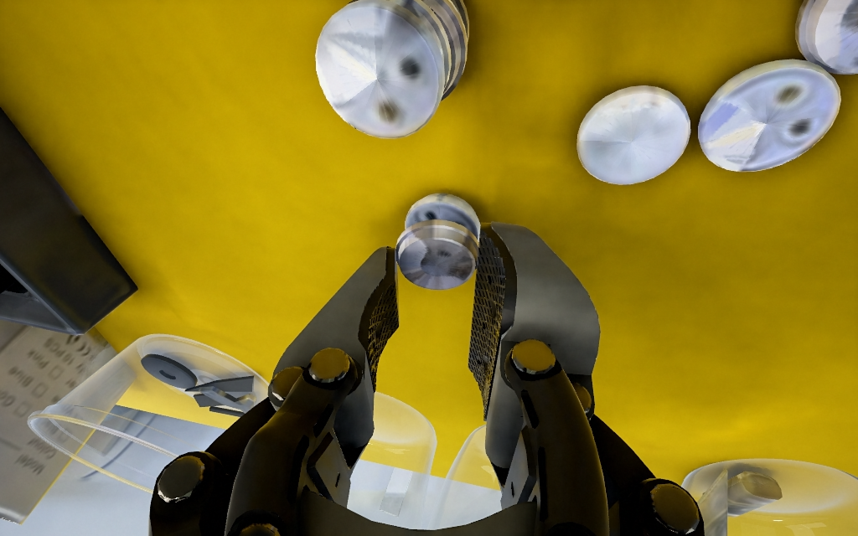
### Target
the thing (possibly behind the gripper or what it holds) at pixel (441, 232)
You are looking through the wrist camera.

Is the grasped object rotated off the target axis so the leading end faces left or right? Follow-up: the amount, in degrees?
11° left

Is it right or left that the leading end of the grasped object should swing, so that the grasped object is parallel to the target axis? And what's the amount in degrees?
11° right

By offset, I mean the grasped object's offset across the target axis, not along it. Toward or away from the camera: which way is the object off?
Toward the camera

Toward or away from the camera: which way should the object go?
Away from the camera

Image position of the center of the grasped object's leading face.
(437,250)

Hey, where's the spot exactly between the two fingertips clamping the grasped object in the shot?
(437,254)

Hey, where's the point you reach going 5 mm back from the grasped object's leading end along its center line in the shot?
(437,261)

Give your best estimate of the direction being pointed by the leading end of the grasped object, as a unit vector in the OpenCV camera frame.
[0.05, -0.74, 0.68]

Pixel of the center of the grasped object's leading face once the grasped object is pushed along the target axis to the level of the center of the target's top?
(446,224)

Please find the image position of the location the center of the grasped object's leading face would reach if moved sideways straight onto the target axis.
(432,258)
